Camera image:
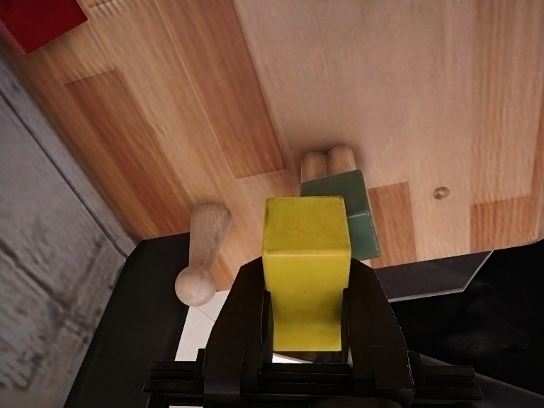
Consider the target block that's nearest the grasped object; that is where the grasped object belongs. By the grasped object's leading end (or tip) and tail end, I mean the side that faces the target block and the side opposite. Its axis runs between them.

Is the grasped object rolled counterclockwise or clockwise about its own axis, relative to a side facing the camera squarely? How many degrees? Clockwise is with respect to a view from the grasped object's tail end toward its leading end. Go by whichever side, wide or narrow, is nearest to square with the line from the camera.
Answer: clockwise, 1 degree
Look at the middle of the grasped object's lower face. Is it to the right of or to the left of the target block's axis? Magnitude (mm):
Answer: left, 15.2 mm
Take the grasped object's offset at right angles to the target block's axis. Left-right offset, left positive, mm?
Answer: 15.2 mm
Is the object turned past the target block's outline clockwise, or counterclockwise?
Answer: clockwise
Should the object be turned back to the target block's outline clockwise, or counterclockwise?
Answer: counterclockwise
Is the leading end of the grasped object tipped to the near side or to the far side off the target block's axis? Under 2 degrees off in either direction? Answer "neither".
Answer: neither
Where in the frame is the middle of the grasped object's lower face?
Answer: [304, 250]
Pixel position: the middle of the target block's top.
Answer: [341, 242]
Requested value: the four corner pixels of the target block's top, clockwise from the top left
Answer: [298, 225], [370, 210], [382, 259], [315, 270]
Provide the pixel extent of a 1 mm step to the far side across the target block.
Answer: 1.7
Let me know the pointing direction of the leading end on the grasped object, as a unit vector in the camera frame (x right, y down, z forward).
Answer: [0.03, -0.66, 0.75]
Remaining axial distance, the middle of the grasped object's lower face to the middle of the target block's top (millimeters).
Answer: 3.4 mm
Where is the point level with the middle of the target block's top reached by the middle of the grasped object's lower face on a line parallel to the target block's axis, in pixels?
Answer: [304, 244]
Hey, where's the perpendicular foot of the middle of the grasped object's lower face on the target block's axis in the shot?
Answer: [342, 248]
